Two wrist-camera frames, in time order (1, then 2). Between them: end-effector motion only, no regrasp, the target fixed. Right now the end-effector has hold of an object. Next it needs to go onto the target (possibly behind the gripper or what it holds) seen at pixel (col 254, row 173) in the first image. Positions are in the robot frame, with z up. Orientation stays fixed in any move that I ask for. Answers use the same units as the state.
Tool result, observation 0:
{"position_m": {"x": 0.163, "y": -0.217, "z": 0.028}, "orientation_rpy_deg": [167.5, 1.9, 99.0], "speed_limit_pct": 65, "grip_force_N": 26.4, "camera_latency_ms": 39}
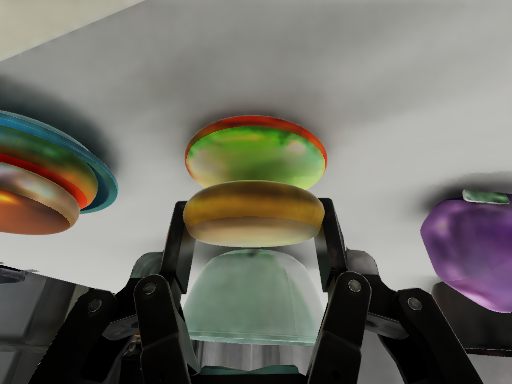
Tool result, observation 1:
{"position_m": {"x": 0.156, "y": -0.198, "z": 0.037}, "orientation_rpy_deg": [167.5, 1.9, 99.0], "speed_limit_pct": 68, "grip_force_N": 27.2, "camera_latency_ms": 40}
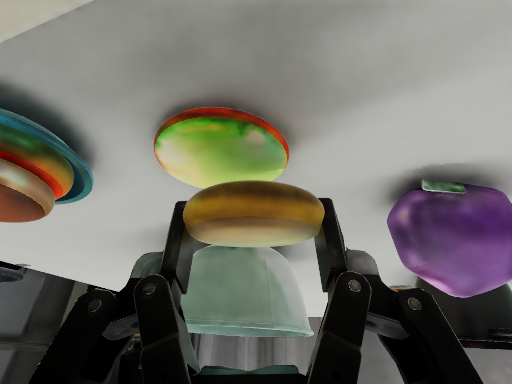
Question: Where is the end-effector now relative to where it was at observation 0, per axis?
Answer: {"x": -0.007, "y": 0.019, "z": 0.009}
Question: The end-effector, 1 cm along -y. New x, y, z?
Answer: {"x": 0.156, "y": -0.208, "z": 0.037}
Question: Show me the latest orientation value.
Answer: [167.5, 1.9, 99.0]
